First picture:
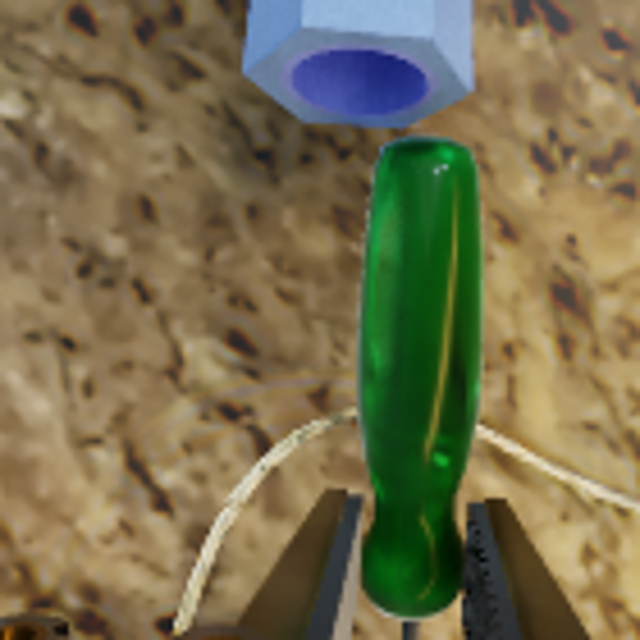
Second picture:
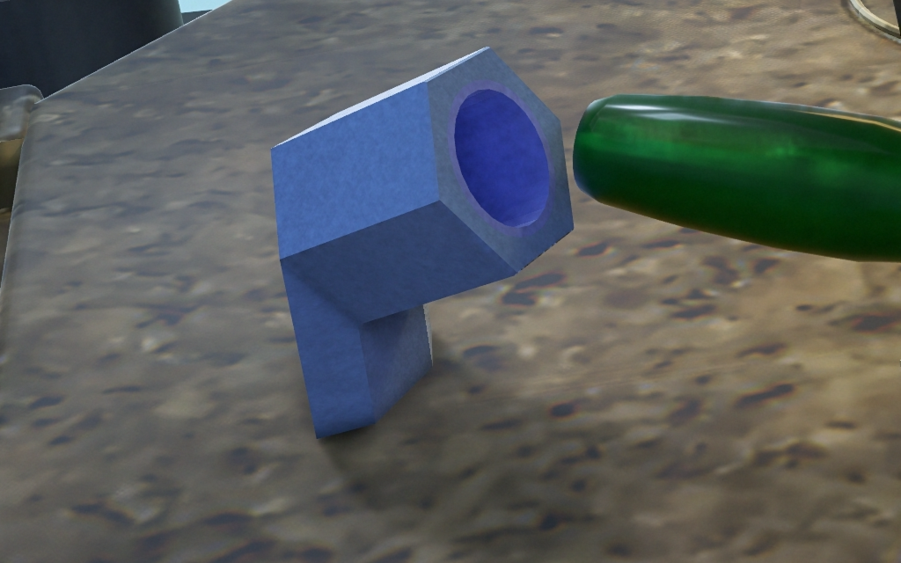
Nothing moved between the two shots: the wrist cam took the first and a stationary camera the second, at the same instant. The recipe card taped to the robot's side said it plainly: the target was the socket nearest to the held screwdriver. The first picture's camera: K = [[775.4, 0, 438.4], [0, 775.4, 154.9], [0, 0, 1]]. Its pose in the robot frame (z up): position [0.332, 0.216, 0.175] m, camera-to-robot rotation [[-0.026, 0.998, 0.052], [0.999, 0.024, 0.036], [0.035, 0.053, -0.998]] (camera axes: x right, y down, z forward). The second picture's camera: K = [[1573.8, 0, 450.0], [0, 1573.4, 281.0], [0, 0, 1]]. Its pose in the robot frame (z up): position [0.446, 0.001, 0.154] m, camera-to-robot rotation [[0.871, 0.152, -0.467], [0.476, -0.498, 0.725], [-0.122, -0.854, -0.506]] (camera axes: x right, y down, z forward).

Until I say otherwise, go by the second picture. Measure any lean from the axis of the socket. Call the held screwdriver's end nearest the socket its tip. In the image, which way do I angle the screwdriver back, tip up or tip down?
Tip down
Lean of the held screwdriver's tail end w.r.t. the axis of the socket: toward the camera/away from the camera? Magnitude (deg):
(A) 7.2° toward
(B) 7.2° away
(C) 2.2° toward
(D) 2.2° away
B
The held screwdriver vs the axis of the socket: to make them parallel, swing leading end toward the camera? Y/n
No
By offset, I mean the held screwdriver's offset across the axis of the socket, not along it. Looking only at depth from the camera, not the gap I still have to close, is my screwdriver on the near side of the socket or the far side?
It's on the far side.
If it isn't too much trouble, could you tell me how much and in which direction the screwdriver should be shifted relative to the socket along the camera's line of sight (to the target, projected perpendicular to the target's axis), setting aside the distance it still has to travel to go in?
13.3 mm toward the camera
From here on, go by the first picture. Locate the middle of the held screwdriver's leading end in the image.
(427, 137)
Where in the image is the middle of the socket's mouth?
(359, 84)
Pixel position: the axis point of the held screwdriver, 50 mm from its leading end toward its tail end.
(418, 406)
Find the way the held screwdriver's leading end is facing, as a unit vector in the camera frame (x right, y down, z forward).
[0.03, -1.00, -0.08]
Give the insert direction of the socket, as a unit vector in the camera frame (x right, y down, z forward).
[0.01, -0.92, 0.39]
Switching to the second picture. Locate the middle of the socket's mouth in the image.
(503, 157)
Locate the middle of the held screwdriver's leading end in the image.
(583, 145)
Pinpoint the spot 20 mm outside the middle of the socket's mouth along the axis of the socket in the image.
(597, 122)
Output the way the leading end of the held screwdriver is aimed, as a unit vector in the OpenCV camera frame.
[-0.87, -0.18, 0.46]
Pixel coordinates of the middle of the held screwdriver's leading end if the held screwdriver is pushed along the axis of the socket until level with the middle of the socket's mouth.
(551, 157)
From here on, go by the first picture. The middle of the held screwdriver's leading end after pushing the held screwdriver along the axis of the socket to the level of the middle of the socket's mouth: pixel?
(427, 101)
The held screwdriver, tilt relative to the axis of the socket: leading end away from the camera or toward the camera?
Toward
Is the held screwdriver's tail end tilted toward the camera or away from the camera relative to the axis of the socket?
Away
